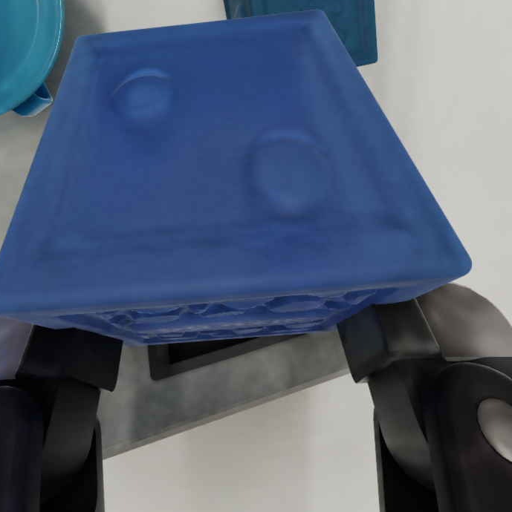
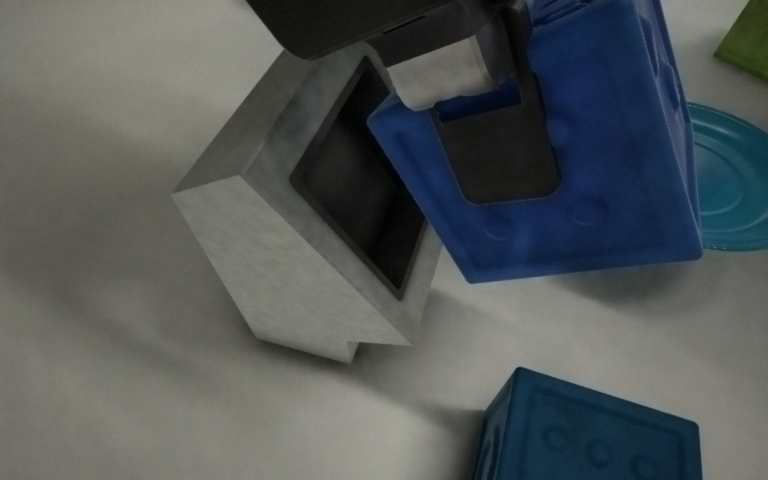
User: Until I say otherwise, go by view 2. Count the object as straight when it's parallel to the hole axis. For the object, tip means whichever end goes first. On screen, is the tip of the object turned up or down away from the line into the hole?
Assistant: down
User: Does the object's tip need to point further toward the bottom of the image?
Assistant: No
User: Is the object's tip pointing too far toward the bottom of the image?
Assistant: Yes
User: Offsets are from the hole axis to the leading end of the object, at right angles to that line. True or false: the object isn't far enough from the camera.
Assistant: True
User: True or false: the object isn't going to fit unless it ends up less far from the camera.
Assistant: False
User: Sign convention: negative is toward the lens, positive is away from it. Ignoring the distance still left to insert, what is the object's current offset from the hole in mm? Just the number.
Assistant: -4.4
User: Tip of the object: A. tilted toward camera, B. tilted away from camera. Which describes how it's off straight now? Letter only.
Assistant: B
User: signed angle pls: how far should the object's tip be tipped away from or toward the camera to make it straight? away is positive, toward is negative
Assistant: -3.5°
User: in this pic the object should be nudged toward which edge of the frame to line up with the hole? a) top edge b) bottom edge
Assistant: b
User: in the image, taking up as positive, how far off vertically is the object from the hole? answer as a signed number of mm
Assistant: +2.5 mm
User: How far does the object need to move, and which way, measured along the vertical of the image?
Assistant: 2.5 mm toward the bottom
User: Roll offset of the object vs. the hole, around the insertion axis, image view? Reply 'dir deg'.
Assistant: cw 10.9
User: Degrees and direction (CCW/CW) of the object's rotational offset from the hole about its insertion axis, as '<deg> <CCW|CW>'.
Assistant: 10.9 CW
